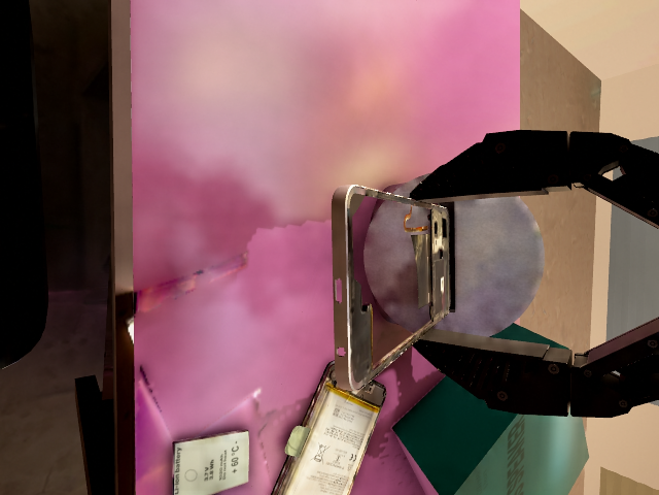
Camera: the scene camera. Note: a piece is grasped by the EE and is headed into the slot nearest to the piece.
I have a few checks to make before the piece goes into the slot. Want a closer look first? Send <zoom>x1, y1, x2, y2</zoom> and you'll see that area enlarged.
<zoom>270, 130, 520, 380</zoom>
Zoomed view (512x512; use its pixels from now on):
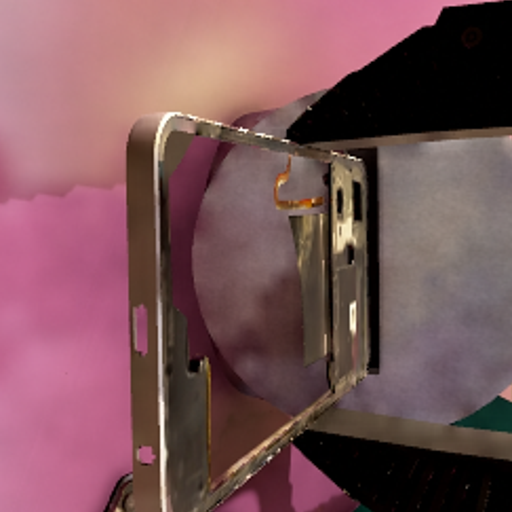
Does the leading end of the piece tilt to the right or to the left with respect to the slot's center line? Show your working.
Leading end at (360, 267)
50 mm back along its center line: (323, 278)
If it were straight, that would be at (345, 276)
The difference has a component of 21.9 px to the left
At about 3.41 px/mm, that's 21.9 / 3.41 = 6.4 mm
Its rear end leans asin(6.4 / 50) = 7° that way, so its leading end points to the right
So: right
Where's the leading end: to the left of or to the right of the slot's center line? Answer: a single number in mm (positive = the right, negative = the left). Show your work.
Leading end at (360, 267), slot at (361, 260)
Gap along the axis ≈ 2.7 mm
Pushed straight in, it lands at (360, 267)
Its miss has a component of 0.8 px to the left
Scale that way ≈ 2.87 px/mm
Offset = 0.8 / 2.87 = 0.3 mm
So: -0.3
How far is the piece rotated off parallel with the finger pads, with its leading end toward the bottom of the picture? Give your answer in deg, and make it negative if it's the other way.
0
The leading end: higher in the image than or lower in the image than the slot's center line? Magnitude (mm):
lower, 2.5 mm
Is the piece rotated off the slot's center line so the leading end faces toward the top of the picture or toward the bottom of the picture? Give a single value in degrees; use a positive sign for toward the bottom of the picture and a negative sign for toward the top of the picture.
-1
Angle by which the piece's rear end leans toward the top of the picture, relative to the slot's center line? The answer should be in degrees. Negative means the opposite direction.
-1
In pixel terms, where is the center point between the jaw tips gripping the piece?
(274, 281)
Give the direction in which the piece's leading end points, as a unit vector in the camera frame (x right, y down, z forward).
[0.49, -0.03, 0.87]
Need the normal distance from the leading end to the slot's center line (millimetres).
2.5 mm
